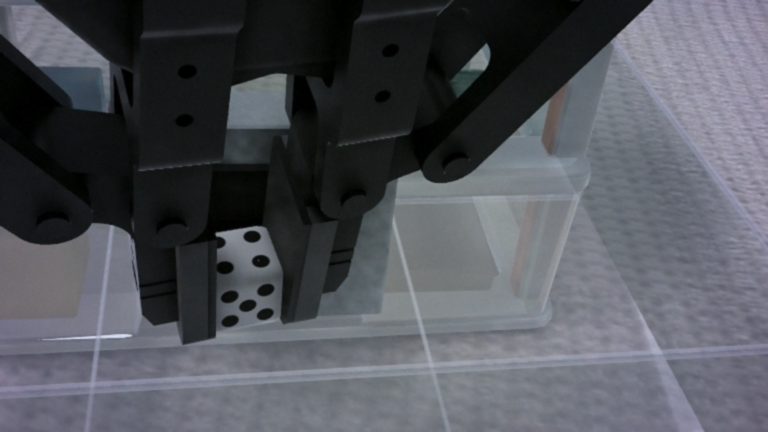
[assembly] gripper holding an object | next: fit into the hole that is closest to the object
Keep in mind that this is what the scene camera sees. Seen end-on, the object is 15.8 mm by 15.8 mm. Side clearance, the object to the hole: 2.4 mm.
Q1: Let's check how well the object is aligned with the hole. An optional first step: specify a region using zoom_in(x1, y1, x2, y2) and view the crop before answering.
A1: zoom_in(80, 100, 310, 330)
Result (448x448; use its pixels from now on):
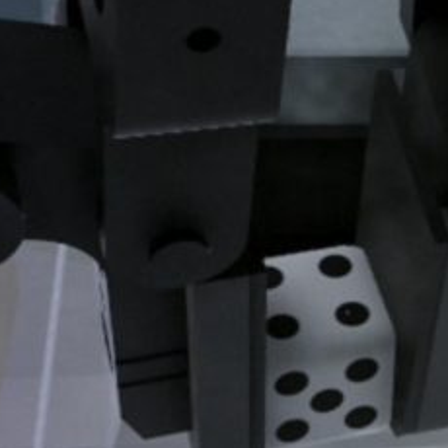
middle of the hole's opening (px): (287, 213)
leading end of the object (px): (293, 297)
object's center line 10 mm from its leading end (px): (314, 361)
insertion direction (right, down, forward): [-0.15, -0.61, 0.78]
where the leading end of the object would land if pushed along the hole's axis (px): (292, 254)

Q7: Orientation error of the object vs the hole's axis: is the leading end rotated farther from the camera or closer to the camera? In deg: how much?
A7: 4.9° closer

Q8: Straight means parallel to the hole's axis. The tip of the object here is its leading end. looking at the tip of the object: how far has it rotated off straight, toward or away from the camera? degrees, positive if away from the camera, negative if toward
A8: -4.9°

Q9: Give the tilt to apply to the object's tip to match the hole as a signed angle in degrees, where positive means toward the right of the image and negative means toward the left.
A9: +11.9°

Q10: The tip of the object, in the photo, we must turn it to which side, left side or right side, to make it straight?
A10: right

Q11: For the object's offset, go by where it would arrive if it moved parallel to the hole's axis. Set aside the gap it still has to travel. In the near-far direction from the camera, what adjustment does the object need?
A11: Move it nearer the camera.

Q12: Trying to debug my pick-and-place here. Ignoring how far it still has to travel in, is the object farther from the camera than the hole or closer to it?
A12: Farther

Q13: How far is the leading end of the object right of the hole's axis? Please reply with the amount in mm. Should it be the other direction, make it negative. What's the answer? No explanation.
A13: 0.4

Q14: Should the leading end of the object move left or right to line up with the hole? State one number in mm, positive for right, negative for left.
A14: -0.4

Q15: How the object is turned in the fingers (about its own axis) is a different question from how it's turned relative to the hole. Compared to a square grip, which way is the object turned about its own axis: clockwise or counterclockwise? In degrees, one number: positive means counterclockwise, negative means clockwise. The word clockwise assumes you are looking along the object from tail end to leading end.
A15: 0.4
